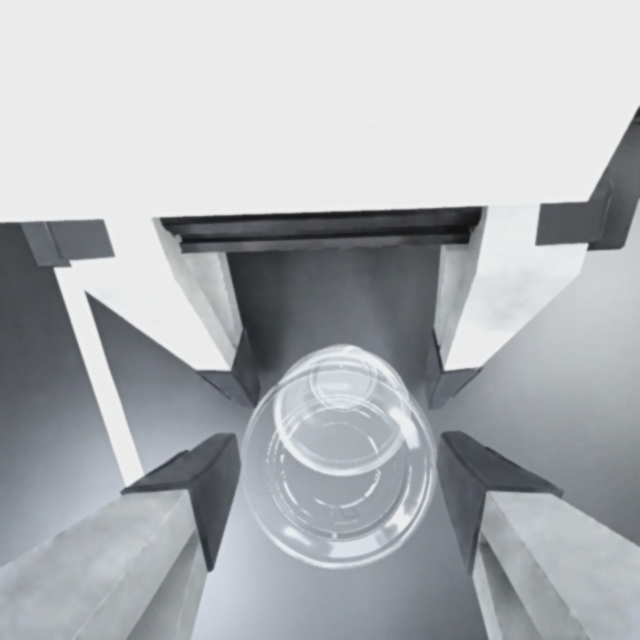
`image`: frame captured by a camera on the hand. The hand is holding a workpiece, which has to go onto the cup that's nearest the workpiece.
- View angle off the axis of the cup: 23 deg
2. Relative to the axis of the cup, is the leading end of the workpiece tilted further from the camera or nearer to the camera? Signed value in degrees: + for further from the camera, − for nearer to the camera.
22
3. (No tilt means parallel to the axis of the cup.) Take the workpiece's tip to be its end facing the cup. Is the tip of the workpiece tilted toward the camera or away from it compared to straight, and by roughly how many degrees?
Away from the camera, 22°
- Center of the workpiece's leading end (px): [338, 461]
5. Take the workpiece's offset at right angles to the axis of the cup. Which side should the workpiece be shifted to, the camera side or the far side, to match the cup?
The far side, 5 mm.
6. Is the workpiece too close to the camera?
Yes.
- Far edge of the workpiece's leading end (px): [331, 567]
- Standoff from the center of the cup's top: 41 mm
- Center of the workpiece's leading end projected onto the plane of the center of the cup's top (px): [341, 398]
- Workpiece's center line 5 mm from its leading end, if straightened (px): [337, 472]
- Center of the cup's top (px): [341, 414]
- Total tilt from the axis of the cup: 22 deg
